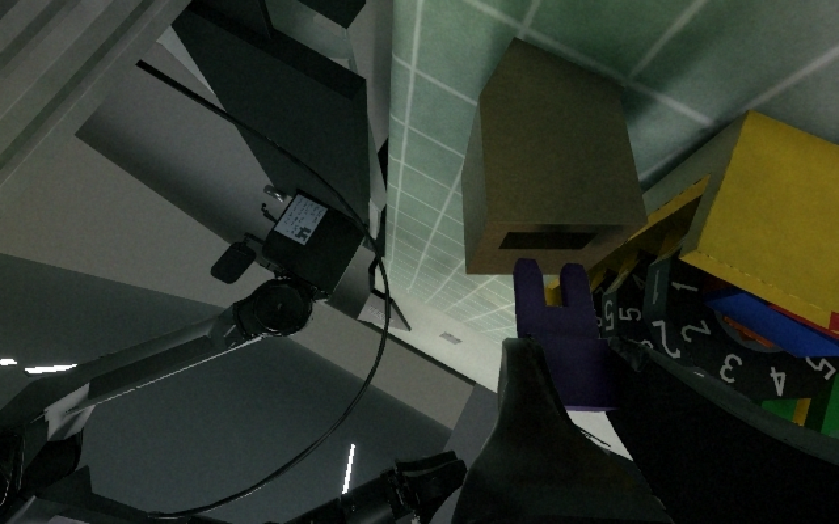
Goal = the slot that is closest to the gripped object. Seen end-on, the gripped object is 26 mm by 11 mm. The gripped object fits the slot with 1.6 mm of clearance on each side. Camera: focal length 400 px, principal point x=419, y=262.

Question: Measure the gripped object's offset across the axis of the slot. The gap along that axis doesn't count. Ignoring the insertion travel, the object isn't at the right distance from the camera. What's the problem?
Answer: It's too far from the camera.
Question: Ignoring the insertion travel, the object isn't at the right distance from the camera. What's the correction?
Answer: Bring it closer to the camera.
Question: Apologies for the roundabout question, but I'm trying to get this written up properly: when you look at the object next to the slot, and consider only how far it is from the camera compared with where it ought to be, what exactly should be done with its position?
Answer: Move it closer to the camera
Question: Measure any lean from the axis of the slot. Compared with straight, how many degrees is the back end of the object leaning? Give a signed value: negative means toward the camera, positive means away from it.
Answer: -6°
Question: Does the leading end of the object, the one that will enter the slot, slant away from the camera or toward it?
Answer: away
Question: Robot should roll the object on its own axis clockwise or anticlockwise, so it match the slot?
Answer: anticlockwise
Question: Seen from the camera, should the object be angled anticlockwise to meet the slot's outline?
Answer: Yes
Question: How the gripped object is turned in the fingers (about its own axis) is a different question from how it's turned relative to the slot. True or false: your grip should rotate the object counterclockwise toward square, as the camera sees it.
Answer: True
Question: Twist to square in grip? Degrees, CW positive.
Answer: -9°
